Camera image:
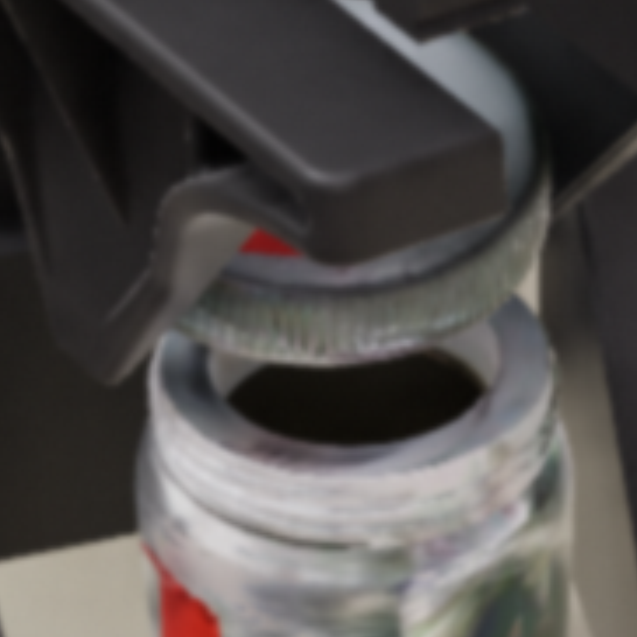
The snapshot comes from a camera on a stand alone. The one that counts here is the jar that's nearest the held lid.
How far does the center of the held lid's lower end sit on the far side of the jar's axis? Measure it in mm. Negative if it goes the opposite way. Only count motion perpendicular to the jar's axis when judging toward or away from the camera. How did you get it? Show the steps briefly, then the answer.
Leading end at (313, 209), jar at (353, 357)
Gap along the axis ≈ 15.0 mm
Pushed straight on, it lands at (316, 316)
Its miss has a component of 41.7 px to the far side
Scale that way ≈ 5.3 px/mm
Offset = 41.7 / 5.3 = 7.9 mm
Final answer: 7.9

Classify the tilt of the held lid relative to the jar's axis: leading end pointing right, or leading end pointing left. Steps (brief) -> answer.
Leading end at (313, 209)
10 mm back along its center line: (316, 143)
If it were straight, that would be at (312, 136)
The difference has a component of 4.4 px right
At about 8.96 px/mm, that's 4.4 / 8.96 = 0.5 mm
Its back end leans asin(0.5 / 10) = 3° that way, so its leading end points left
Final answer: left

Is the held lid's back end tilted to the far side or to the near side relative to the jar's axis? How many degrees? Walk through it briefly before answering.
Leading end at (313, 209)
10 mm back along its center line: (316, 143)
If it were straight, that would be at (312, 136)
The difference has a component of 5.7 px to the near side
At about 5.19 px/mm, that's 5.7 / 5.19 = 1.1 mm
Its back end leans asin(1.1 / 10) = 6° that way, so its leading end points to the far side
Final answer: 6 degrees to the near side
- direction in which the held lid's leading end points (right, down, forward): [-0.02, 0.71, 0.70]
